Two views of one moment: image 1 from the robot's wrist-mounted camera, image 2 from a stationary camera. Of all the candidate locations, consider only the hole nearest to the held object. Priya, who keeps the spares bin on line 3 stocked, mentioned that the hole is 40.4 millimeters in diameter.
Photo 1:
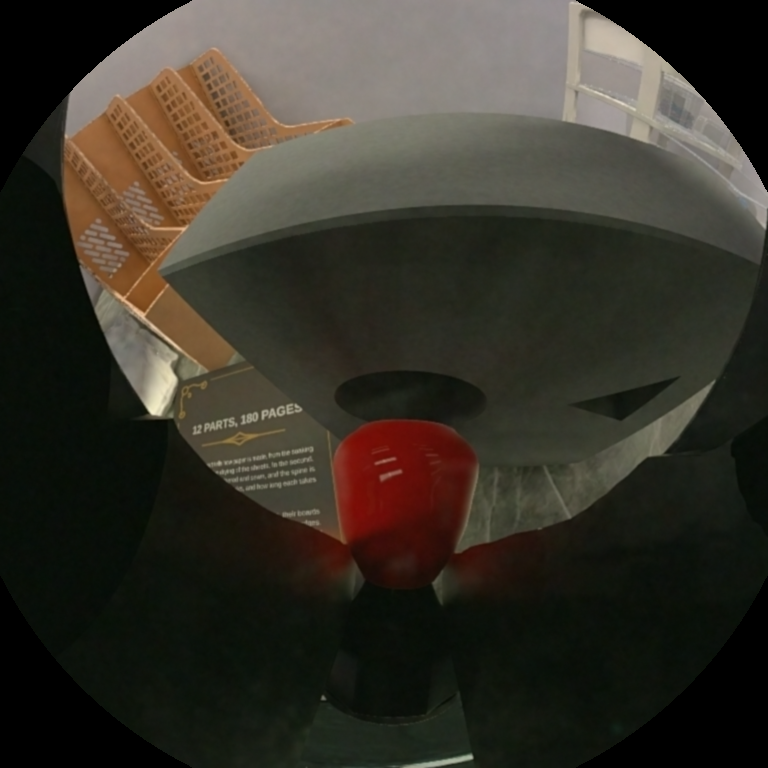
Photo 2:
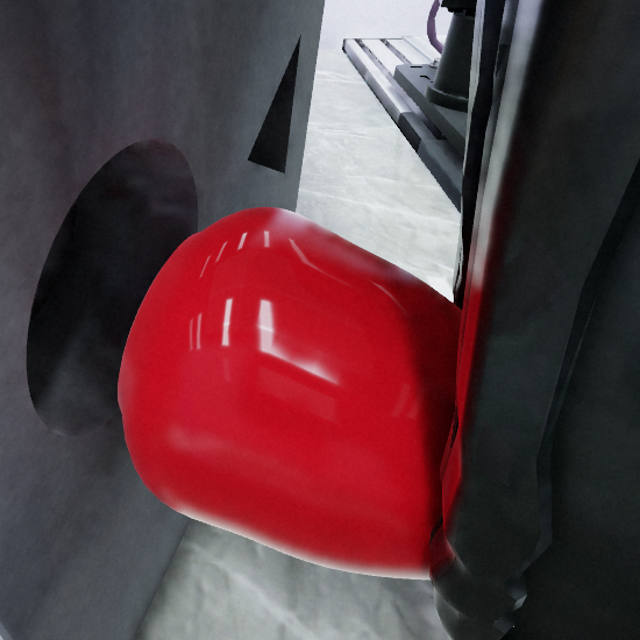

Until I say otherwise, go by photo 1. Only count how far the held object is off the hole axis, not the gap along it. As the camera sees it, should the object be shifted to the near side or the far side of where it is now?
the near side
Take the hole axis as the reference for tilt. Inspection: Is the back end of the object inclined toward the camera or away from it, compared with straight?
The back end is inclined 6° away from the camera.
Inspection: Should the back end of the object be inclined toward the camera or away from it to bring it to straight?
The back end should be inclined 6° toward the camera.
